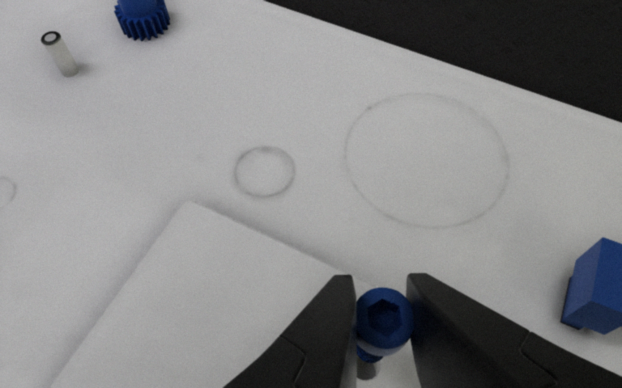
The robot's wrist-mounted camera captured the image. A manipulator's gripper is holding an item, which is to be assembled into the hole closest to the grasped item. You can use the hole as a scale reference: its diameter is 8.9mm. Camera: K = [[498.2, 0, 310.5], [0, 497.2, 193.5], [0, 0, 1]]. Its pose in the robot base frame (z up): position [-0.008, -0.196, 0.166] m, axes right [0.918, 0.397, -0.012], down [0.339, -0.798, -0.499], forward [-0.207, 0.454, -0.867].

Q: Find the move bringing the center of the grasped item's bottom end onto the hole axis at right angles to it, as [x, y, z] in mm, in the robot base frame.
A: [0.3, -0.6, 0.0]
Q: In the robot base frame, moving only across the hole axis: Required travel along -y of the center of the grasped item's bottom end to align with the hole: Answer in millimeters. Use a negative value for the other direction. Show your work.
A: Move right ≈ 0.0 mm, along [0.92, 0.40, 0.00]
Move down in the image ≈ 0.7 mm, along [0.40, -0.92, 0.00]
y: 0.0 × 0.4 + 0.7 × -0.92 = -0.6 mm
=> 0.6
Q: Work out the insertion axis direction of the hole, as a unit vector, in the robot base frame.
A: [0.00, 0.00, -1.00]
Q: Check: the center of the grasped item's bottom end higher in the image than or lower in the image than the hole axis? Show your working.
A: Lower end at (370, 346), hole at (364, 363)
Gap along the axis ≈ 17.2 mm
Pushed straight in, it lands at (364, 360)
Its miss has a component of 2.6 px up in the image
Scale that way ≈ 3.66 px/mm
Offset = 2.6 / 3.66 = 0.7 mm
=> higher
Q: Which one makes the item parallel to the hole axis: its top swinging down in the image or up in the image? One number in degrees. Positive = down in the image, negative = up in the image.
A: -1
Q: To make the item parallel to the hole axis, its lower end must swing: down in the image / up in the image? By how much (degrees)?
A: down, 1°
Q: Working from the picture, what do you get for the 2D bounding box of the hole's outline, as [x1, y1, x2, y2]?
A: [348, 346, 380, 379]
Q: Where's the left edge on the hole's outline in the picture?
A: (348, 363)
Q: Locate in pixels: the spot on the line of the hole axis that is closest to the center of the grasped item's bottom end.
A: (370, 349)
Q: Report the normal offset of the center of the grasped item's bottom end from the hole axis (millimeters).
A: 0.7 mm
